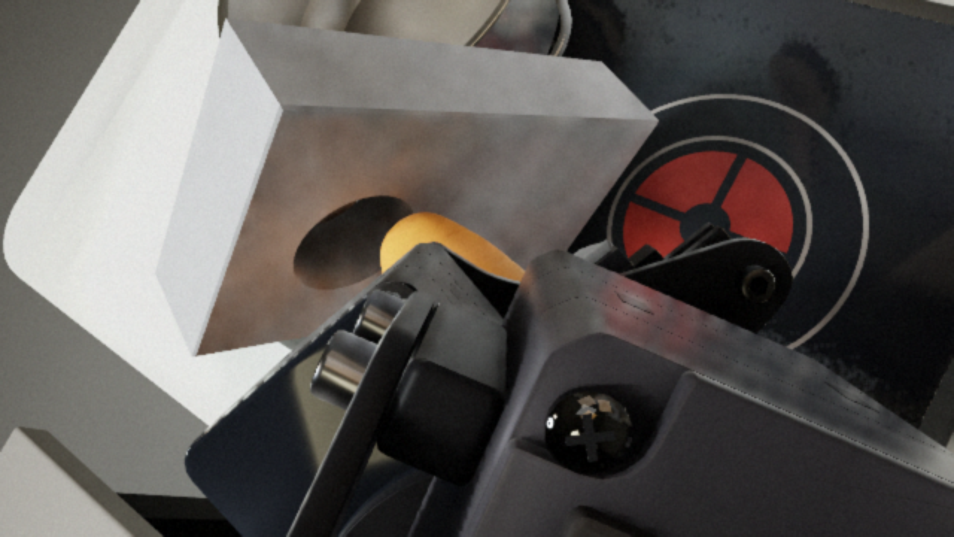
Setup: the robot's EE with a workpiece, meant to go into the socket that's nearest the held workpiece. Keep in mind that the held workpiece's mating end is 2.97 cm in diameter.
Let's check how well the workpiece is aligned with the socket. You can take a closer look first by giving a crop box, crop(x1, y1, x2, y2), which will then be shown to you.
crop(220, 10, 590, 380)
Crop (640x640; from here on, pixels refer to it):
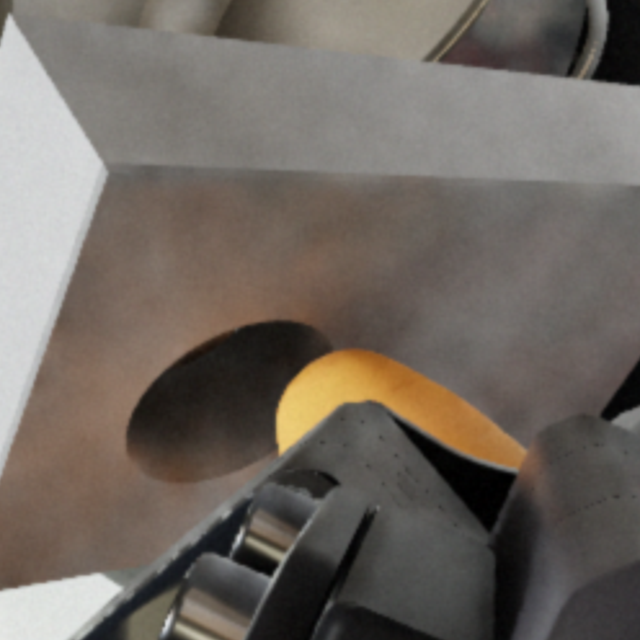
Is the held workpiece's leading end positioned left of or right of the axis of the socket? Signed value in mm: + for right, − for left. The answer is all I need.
11.2
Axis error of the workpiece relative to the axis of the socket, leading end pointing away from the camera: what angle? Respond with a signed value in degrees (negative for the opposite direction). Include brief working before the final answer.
If it were straight, the workpiece would be seen about 56° from end-on
It's seen about 75° from end-on
Its back end leans 75 - 56 = 19° away from the camera, so its leading end points toward the camera
=> -19
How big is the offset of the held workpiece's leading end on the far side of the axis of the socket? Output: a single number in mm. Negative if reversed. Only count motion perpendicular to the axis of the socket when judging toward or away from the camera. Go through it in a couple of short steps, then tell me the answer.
Leading end at (310,368), socket at (234,405)
Gap along the axis ≈ 3.0 mm
Pushed straight in, it lands at (299,352)
Its miss has a component of 9.8 px toward the camera
Scale that way ≈ 4.21 px/mm
Offset = 9.8 / 4.21 = 2.3 mm
=> -2.3
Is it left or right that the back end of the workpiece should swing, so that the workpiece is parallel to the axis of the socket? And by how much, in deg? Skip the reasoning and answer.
left, 4°
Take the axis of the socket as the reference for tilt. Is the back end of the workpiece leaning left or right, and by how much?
Right, 4°
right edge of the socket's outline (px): (331,344)
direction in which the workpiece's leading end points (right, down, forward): [-0.60, -0.79, 0.16]
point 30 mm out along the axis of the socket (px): (340,576)
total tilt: 19°
